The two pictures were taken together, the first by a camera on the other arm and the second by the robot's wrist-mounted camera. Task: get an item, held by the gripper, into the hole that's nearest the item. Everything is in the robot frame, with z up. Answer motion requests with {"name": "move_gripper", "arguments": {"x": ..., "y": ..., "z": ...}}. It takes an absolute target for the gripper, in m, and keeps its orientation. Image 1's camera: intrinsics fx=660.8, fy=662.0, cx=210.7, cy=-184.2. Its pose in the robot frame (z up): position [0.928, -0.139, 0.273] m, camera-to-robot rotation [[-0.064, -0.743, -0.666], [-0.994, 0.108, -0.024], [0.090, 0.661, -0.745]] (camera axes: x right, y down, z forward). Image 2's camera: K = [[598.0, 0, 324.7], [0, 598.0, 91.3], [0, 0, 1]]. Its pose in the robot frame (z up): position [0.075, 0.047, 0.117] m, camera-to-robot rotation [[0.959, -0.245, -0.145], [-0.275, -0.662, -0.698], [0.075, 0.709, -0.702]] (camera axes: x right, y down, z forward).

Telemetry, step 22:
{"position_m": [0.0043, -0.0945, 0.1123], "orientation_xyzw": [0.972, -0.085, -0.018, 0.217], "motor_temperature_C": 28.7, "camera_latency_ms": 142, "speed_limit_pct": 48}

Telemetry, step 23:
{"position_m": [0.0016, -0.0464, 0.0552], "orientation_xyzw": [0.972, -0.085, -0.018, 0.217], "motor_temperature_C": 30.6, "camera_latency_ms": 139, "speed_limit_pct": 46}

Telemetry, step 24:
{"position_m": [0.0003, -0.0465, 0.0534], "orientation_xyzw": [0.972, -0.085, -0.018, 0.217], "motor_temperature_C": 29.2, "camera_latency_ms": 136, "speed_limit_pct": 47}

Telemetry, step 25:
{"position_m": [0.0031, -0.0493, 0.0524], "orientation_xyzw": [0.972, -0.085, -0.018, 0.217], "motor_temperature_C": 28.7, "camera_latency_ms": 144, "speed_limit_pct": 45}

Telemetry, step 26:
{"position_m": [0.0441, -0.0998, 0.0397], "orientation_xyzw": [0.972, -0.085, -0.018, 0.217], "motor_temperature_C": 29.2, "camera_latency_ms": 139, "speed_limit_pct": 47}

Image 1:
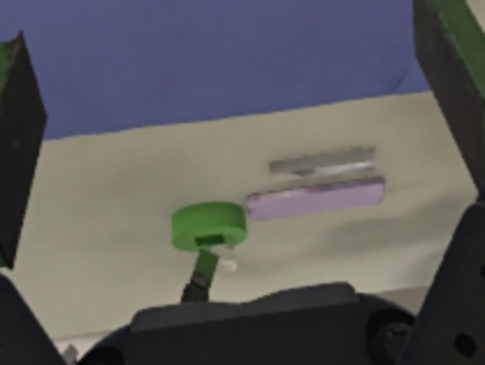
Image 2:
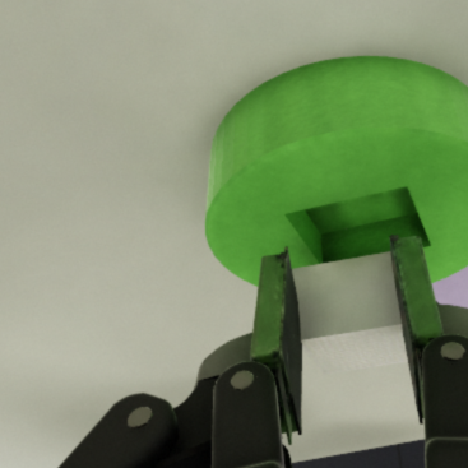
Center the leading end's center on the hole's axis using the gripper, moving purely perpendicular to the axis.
{"name": "move_gripper", "arguments": {"x": 0.0508, "y": -0.0869, "z": 0.0397}}
